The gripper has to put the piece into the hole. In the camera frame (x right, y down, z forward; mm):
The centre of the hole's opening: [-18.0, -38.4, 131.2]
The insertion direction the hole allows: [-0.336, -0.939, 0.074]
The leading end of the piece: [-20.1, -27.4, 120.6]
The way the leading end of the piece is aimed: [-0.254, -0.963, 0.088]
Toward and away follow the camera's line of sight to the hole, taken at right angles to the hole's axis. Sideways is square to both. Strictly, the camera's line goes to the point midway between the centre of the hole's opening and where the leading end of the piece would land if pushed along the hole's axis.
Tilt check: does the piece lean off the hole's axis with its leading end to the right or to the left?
Right
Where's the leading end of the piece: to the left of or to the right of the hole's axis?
Left
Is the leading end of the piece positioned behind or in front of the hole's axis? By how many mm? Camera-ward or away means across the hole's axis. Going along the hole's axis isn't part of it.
In front, 9.4 mm
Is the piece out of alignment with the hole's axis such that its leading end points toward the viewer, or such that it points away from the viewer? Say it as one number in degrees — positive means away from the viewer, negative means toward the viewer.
1
